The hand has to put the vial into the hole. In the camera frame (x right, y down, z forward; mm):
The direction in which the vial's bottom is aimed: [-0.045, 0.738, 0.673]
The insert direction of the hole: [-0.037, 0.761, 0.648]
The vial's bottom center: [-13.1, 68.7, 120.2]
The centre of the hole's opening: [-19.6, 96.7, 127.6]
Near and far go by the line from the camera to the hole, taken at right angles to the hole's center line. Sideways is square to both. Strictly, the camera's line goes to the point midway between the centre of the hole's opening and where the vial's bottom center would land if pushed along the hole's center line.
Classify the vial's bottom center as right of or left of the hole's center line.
right
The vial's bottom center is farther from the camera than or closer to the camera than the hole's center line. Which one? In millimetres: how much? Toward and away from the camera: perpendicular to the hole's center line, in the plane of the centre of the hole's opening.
farther, 11 mm
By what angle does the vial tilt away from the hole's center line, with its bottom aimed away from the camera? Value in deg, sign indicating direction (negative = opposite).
2
